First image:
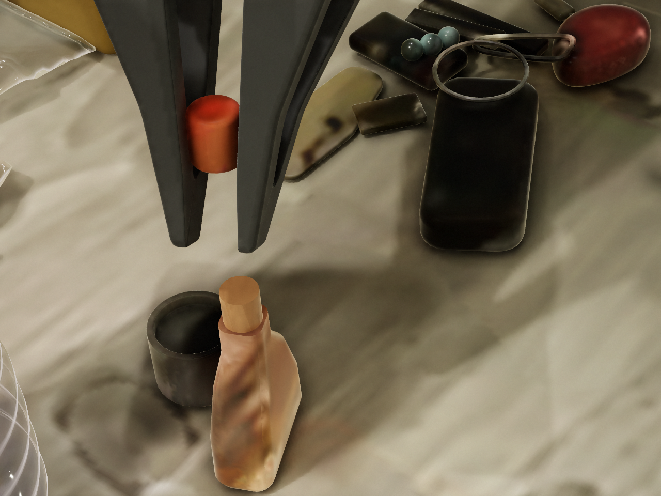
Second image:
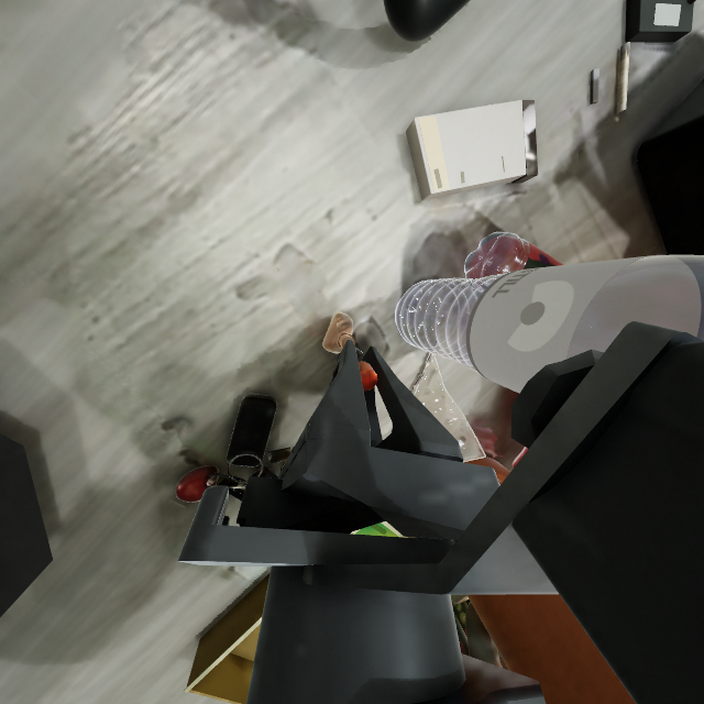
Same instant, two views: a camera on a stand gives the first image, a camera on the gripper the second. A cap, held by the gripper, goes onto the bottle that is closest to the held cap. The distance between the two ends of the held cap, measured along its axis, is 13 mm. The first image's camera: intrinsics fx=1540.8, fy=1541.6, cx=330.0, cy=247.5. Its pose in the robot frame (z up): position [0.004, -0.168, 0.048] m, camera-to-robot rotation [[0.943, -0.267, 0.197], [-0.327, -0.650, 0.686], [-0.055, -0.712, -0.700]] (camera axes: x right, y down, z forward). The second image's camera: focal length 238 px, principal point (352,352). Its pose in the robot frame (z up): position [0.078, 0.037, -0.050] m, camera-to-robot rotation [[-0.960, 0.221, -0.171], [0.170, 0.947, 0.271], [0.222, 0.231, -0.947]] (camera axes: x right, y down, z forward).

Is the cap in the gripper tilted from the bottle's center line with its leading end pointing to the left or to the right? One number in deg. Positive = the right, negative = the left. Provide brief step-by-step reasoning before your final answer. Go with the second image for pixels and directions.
Leading end at (360,371)
10 mm back along its center line: (365,378)
If it were straight, that would be at (365,377)
The difference has a component of 0.4 px to the left
At about 1.86 px/mm, that's 0.4 / 1.86 = 0.2 mm
Its tail end leans asin(0.2 / 10) = 1° that way, so its leading end points to the right
So: +1

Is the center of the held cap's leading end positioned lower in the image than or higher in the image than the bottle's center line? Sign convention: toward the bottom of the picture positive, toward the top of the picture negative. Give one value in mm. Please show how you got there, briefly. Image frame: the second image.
Leading end at (360,371), bottle at (348,343)
Gap along the axis ≈ 32.0 mm
Pushed straight on, it lands at (348,356)
Its miss has a component of 13.5 px toward the bottom of the picture
Scale that way ≈ 1.43 px/mm
Offset = 13.5 / 1.43 = 9.4 mm
So: +9.4

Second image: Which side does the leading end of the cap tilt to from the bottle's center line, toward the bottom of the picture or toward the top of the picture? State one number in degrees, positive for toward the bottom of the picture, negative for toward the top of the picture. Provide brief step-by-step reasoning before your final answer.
Leading end at (360,371)
10 mm back along its center line: (365,378)
If it were straight, that would be at (365,377)
The difference has a component of 1.3 px toward the bottom of the picture
At about 1.82 px/mm, that's 1.3 / 1.82 = 0.7 mm
Its tail end leans asin(0.7 / 10) = 4° that way, so its leading end points toward the top of the picture
So: -4
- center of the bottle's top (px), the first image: (239,290)
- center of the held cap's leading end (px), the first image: (218,158)
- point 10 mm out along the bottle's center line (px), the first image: (234,259)
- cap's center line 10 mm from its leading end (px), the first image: (214,121)
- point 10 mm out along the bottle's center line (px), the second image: (351,346)
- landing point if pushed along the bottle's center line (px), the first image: (233,261)

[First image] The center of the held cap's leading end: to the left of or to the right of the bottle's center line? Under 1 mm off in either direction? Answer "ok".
ok

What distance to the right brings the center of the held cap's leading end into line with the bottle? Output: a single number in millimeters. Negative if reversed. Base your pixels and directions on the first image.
+0.5
